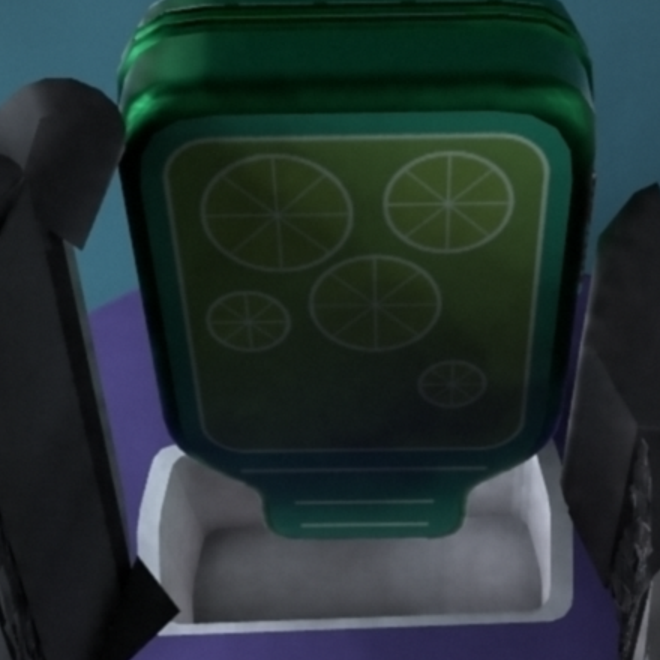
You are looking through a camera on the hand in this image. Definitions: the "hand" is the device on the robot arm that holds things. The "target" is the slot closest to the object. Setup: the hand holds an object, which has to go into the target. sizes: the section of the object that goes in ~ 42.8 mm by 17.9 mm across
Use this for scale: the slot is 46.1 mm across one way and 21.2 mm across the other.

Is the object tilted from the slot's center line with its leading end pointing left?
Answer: yes

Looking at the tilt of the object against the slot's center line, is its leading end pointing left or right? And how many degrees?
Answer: 5° left

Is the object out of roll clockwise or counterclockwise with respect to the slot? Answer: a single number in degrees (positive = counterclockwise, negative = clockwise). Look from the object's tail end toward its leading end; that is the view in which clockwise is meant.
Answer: 0

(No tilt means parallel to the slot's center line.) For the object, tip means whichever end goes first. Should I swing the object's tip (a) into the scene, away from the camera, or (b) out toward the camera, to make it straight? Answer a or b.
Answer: a

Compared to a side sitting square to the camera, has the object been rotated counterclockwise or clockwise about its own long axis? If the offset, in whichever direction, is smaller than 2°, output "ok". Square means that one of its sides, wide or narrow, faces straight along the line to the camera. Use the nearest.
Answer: ok

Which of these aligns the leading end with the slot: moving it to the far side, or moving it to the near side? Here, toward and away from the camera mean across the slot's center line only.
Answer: near side

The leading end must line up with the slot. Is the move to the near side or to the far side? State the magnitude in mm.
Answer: 3.8 mm to the near side

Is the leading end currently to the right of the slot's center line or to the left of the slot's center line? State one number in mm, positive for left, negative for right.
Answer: -2.2

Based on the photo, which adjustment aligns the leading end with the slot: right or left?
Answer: left
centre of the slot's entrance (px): x=353, y=528
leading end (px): x=365, y=487
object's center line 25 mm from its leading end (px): x=361, y=341
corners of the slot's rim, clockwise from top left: x=165, y=454, x=542, y=437, x=560, y=610, x=152, y=625
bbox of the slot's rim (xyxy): [152, 437, 560, 625]
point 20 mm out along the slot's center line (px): x=339, y=453
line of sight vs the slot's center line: 23°
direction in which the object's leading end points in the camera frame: [0.02, 0.74, 0.67]
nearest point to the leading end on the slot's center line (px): x=351, y=521
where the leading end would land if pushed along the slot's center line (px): x=366, y=495
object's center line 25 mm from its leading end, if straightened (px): x=348, y=385
